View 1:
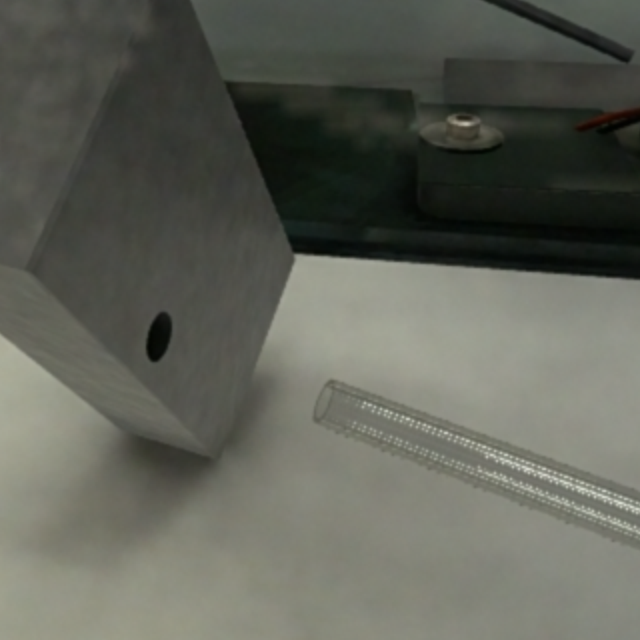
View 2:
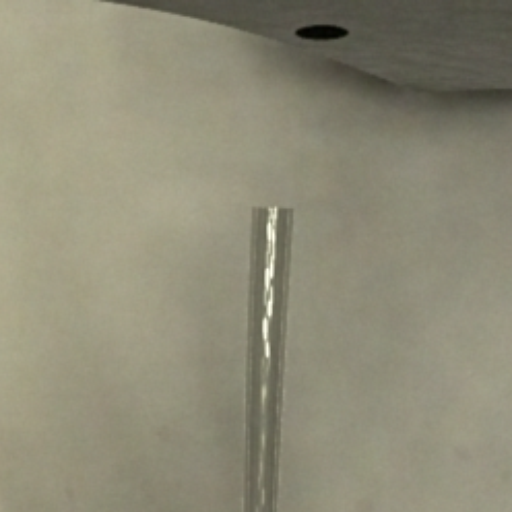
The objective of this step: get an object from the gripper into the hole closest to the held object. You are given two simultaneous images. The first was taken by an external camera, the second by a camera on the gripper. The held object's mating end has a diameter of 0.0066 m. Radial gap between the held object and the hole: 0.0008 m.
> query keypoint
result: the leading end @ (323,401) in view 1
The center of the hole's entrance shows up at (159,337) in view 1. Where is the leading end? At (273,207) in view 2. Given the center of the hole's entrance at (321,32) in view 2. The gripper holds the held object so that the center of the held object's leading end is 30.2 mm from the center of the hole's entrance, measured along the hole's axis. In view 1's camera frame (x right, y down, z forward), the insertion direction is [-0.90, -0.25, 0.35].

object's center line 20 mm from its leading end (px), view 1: (466,455)
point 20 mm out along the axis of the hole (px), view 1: (277,367)
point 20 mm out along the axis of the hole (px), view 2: (324,146)
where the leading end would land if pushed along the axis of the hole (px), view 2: (268,30)
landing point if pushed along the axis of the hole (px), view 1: (132,350)
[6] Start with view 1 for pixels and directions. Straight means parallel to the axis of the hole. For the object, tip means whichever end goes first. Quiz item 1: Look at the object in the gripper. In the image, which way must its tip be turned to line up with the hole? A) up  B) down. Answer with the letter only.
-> B
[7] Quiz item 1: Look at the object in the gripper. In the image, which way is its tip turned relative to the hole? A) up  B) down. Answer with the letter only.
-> A
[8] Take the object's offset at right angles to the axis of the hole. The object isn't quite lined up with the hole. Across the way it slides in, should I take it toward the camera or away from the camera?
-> away
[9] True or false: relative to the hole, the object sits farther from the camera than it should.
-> False
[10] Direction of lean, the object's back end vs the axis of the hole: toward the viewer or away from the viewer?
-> toward
